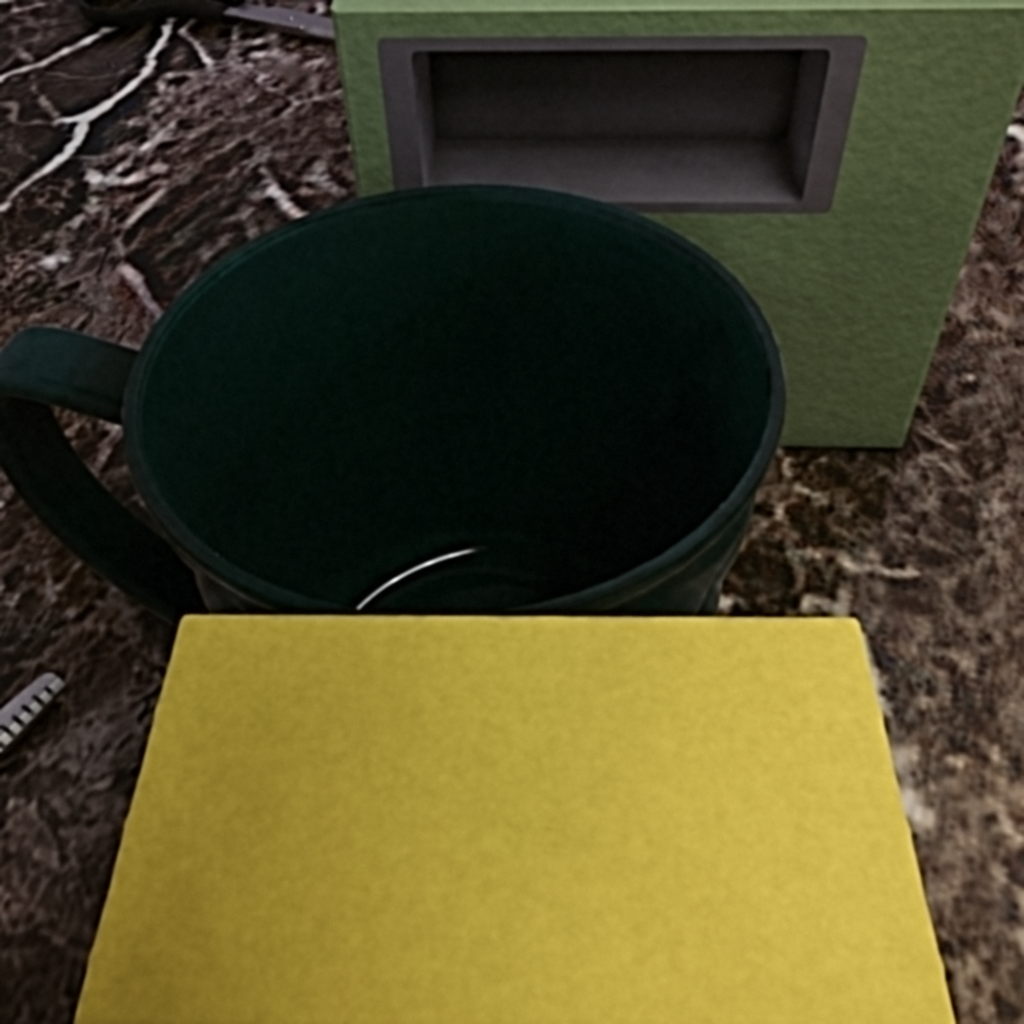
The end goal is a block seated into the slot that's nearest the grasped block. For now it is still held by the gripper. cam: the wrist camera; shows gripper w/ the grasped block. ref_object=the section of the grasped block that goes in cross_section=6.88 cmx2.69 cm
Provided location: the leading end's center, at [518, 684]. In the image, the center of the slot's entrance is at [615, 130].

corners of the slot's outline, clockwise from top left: [410, 51], [831, 49], [801, 202], [425, 201]
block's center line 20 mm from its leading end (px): [516, 857]
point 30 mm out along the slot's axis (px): [619, 225]
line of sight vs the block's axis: 57 degrees
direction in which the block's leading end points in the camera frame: [0.01, -0.74, 0.67]

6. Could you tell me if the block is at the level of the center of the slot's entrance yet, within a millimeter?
no
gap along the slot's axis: 118.6 mm
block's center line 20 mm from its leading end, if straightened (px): [510, 858]
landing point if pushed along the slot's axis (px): [544, 128]

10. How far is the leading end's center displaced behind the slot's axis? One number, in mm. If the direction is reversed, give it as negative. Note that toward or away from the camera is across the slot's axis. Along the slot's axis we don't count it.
-0.6

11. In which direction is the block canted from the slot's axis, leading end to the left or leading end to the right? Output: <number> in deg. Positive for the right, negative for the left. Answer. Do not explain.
-2

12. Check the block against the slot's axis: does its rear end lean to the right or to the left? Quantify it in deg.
2 degrees right

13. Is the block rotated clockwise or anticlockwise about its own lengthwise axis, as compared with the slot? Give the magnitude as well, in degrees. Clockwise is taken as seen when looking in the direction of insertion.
1 degree clockwise

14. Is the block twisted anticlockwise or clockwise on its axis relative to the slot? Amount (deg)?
1 degree clockwise
